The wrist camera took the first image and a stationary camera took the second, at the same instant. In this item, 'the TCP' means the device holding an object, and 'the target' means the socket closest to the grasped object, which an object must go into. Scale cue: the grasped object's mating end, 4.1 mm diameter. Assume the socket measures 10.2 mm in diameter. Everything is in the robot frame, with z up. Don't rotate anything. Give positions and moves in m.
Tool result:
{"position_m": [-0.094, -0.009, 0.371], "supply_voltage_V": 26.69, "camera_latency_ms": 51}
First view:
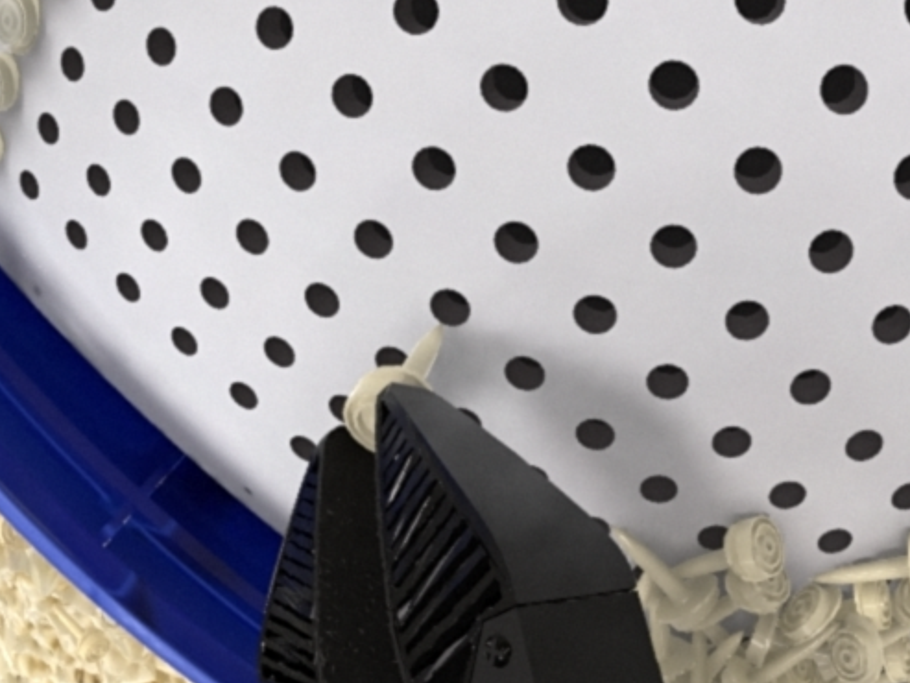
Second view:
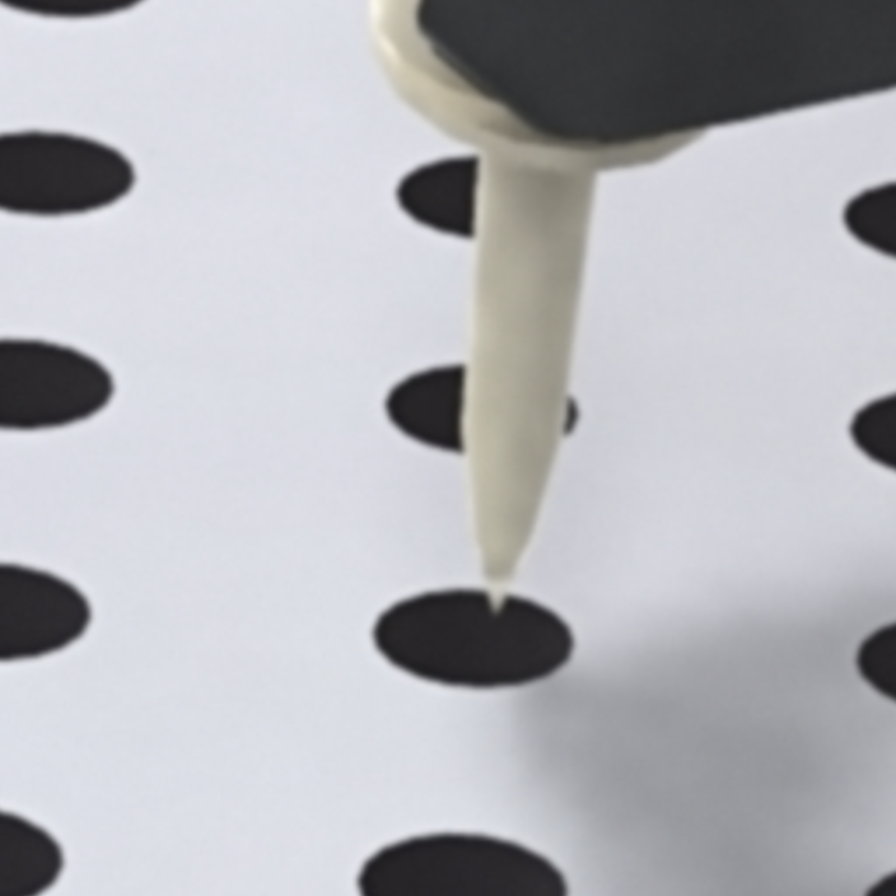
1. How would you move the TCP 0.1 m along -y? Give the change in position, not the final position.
[0.000, -0.100, 0.000]
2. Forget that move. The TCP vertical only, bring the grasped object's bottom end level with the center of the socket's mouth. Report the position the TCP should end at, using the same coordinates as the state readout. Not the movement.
[-0.094, -0.009, 0.368]
